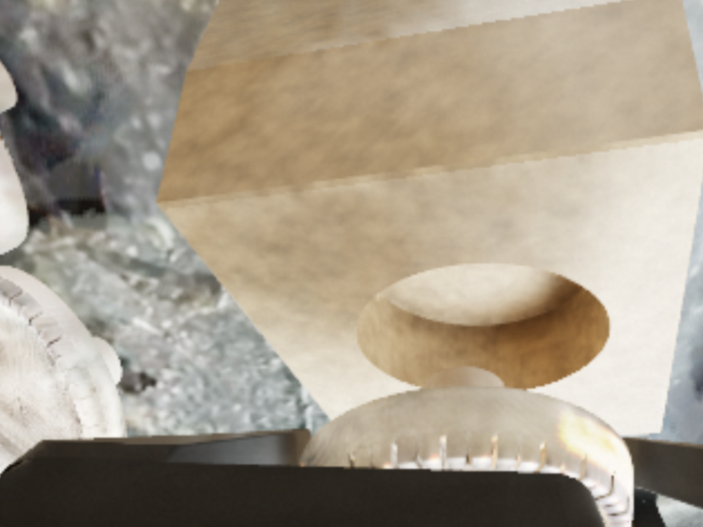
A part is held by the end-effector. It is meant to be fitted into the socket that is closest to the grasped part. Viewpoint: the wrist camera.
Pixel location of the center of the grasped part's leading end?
(463, 390)
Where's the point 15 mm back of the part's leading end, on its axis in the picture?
(464, 445)
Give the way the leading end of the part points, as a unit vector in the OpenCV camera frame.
[-0.01, -0.81, 0.59]
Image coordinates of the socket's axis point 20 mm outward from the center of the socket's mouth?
(484, 414)
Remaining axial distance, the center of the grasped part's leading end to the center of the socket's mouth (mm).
13.4 mm
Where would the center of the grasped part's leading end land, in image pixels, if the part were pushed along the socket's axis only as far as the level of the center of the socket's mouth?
(463, 340)
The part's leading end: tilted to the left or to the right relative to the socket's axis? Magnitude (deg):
0°
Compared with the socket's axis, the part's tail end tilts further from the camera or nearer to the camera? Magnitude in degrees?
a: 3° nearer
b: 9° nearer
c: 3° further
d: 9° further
b
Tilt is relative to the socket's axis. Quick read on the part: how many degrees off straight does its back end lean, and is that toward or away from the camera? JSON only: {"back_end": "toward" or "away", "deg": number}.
{"back_end": "toward", "deg": 9}
